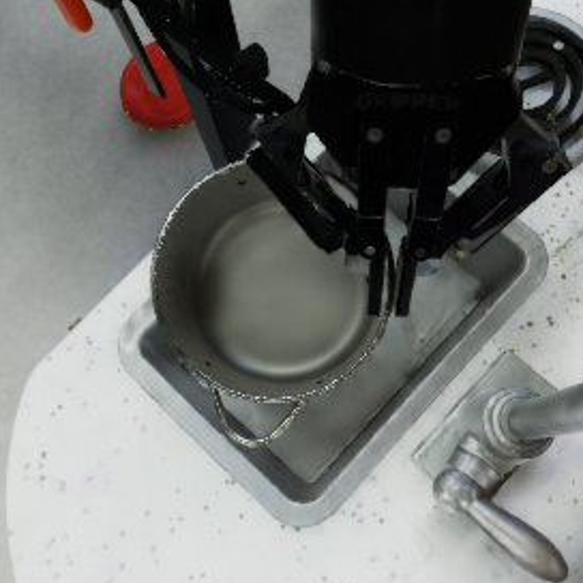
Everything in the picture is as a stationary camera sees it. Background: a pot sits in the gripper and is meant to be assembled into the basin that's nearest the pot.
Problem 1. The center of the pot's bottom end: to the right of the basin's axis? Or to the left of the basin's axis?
Left
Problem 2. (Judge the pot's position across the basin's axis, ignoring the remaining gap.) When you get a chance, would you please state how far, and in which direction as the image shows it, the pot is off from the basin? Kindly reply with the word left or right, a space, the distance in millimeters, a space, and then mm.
left 28.7 mm
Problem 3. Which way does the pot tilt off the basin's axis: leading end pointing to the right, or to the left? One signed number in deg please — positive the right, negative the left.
3
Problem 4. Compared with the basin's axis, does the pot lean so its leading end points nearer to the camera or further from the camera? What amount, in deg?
13° further
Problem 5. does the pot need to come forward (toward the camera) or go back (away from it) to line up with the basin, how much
forward, 5.6 mm
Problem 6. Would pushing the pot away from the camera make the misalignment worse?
Yes
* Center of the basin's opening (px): [331, 301]
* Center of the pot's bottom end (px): [284, 290]
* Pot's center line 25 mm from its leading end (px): [280, 286]
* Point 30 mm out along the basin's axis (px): [331, 287]
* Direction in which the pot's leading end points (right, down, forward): [0.08, -0.03, 1.00]
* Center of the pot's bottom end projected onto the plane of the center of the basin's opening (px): [288, 301]
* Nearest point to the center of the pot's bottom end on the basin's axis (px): [331, 290]
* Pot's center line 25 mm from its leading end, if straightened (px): [280, 276]
